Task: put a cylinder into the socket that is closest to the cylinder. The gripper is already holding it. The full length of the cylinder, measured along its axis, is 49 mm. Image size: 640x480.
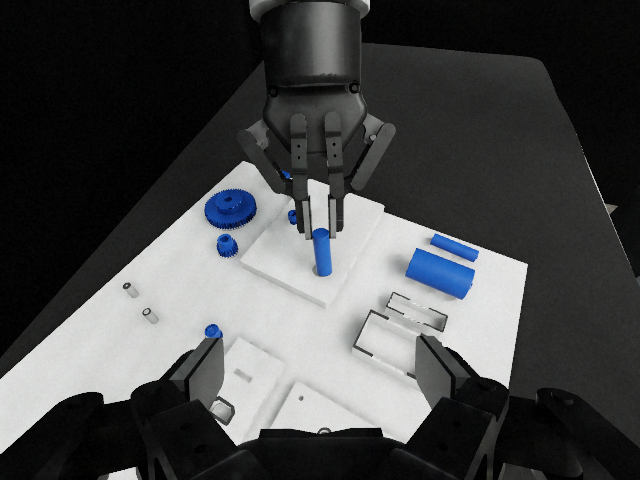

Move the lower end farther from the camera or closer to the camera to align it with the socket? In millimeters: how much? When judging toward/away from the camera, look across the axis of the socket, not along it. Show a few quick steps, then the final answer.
Lower end at (324, 271), socket at (320, 269)
Gap along the axis ≈ 4.9 mm
Pushed straight in, it lands at (324, 273)
Its miss has a component of 4.0 px closer to the camera
Scale that way ≈ 0.82 px/mm
Offset = 4.0 / 0.82 = 4.9 mm
So: farther, 4.9 mm
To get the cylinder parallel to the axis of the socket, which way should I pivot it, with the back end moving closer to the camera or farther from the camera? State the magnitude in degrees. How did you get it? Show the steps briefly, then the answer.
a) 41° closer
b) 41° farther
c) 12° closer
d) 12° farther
If it were straight, the cylinder would be seen about 33° from end-on
It's seen about 45° from end-on
Its back end leans 45 - 33 = 12° farther from the camera, so its lower end points closer to the camera
So: c
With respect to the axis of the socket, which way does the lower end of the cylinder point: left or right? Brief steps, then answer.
Lower end at (324, 271)
30 mm back along its center line: (322, 248)
If it were straight, that would be at (324, 253)
The difference has a component of 2.8 px left
At about 1.06 px/mm, that's 2.8 / 1.06 = 2.6 mm
Its back end leans asin(2.6 / 30) = 5° that way, so its lower end points right
So: right
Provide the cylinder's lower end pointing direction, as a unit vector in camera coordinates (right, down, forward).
[0.09, 0.77, 0.63]
